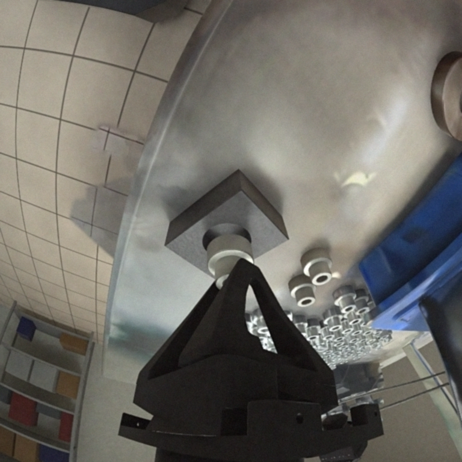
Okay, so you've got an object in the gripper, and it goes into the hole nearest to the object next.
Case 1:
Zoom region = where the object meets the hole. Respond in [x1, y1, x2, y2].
[170, 190, 270, 290]
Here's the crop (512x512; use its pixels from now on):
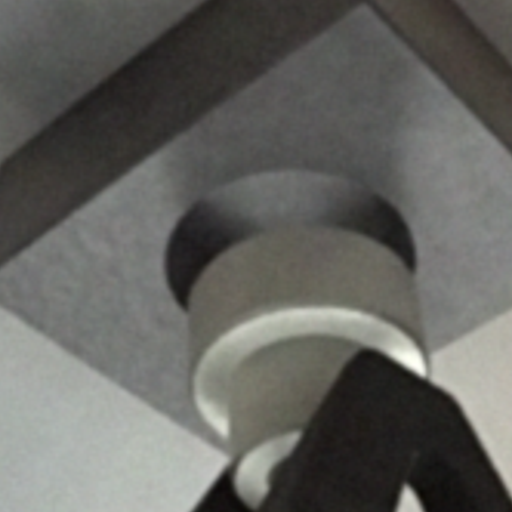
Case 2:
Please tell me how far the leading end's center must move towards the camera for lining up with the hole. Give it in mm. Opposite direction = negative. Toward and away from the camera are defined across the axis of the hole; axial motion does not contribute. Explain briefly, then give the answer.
Leading end at (303, 311), hole at (290, 267)
Gap along the axis ≈ 10.3 mm
Pushed straight in, it lands at (301, 254)
Its miss has a component of 12.5 px closer to the camera
Scale that way ≈ 5.32 px/mm
Offset = 12.5 / 5.32 = 2.3 mm
=> -2.3
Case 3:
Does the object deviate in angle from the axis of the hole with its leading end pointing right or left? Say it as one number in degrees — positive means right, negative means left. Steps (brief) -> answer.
Leading end at (303, 311)
10 mm back along its center line: (308, 371)
If it were straight, that would be at (306, 371)
The difference has a component of 2.3 px right
At about 8.25 px/mm, that's 2.3 / 8.25 = 0.3 mm
Its rear end leans asin(0.3 / 10) = 2° that way, so its leading end points left
=> -2
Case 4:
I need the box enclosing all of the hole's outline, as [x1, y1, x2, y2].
[164, 170, 417, 350]
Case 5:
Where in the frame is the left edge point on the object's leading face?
(188, 317)
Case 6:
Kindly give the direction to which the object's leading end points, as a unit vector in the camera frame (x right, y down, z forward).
[-0.07, -0.67, 0.74]
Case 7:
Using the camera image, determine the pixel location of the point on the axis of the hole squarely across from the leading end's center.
(292, 324)
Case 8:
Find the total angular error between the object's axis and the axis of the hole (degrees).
2°
